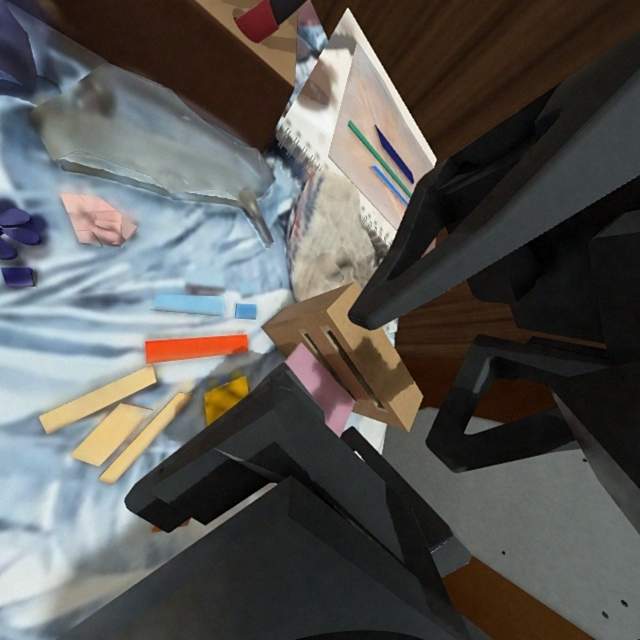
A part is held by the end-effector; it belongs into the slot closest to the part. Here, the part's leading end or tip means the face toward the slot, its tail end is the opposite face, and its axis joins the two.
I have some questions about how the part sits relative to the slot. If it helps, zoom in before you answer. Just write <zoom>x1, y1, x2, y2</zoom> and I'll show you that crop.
<zoom>250, 310, 400, 460</zoom>
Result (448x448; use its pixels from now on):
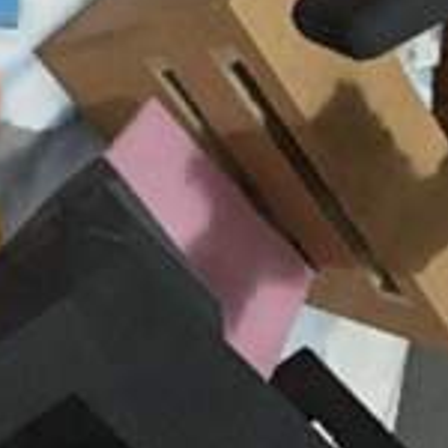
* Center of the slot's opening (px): [241, 177]
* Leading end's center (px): [234, 188]
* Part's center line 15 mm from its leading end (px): [207, 235]
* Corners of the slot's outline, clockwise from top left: [152, 71], [170, 69], [322, 274], [300, 268]
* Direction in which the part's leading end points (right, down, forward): [0.48, -0.62, 0.61]
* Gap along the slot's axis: 3.1 mm
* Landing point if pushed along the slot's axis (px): [241, 180]
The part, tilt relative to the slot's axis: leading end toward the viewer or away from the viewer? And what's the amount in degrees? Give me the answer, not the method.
Away, 4.9 degrees
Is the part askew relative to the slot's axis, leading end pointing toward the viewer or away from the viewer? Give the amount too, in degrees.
Away, 4.9 degrees
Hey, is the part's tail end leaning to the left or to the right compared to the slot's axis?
Right
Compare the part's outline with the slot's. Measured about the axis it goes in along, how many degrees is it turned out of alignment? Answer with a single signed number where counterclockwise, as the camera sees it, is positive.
+5.6 degrees
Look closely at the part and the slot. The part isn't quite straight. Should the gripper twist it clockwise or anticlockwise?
clockwise
